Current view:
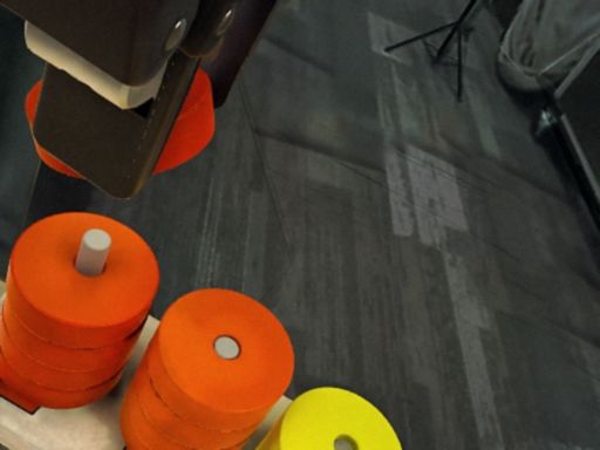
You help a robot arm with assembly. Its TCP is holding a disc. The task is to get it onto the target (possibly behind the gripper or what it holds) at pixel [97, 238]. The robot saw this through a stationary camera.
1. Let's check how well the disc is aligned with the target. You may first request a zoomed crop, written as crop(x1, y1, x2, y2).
crop(0, 30, 270, 300)
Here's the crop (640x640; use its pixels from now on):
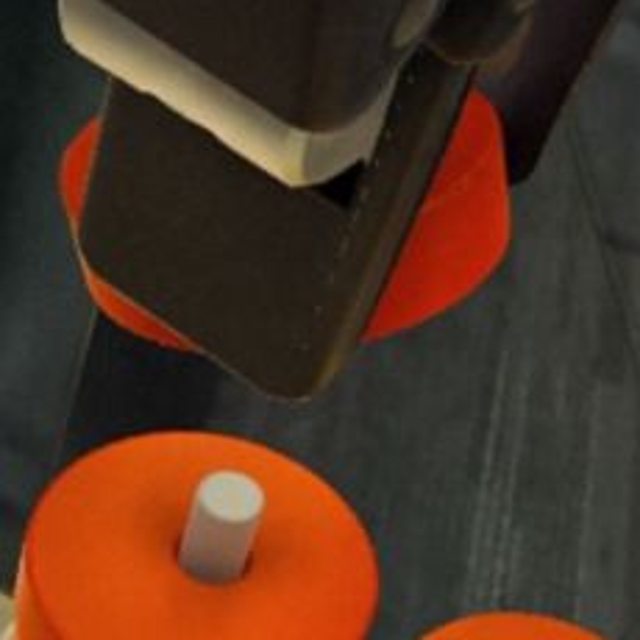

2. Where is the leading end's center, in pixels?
(303, 244)

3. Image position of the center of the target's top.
(232, 494)

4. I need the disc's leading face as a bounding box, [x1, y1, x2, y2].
[87, 150, 510, 359]

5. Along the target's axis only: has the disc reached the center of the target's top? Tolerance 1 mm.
No

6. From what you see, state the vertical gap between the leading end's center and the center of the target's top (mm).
34.9 mm

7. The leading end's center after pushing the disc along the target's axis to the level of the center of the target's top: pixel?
(226, 492)

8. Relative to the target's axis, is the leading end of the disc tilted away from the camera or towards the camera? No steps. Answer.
Towards

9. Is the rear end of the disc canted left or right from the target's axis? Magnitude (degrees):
Left, 24°

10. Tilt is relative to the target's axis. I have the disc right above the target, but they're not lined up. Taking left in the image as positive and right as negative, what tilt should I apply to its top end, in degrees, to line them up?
-24°

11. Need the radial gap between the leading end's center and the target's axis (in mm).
0.6 mm
